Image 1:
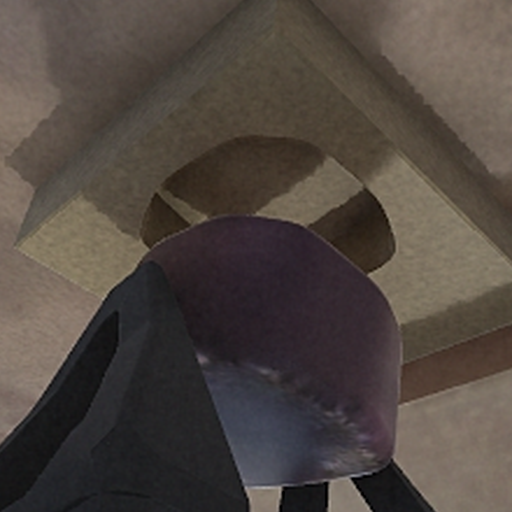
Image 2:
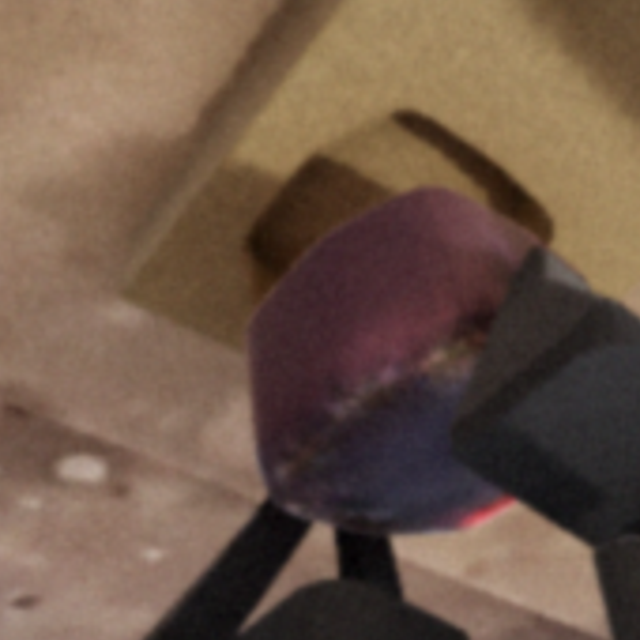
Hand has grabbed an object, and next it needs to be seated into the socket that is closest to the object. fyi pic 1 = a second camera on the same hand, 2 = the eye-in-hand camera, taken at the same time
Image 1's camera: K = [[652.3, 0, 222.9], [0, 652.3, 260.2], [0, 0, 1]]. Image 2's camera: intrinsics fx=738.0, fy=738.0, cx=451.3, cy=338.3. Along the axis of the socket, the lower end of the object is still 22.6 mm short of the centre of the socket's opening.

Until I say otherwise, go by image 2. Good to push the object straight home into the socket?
Not yet. Swing the object's back end 8 degrees towards the camera, pivoting on its leading end. Then guide it straight in.
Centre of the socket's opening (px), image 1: (264, 241)
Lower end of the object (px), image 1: (261, 306)
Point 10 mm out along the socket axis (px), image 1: (262, 269)
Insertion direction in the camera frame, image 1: [0.09, -0.76, 0.64]
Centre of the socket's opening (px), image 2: (404, 255)
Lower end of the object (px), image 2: (420, 314)
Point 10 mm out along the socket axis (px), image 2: (412, 280)
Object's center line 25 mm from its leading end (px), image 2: (450, 406)
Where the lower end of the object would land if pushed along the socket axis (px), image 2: (402, 254)
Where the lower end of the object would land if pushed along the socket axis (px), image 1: (265, 240)
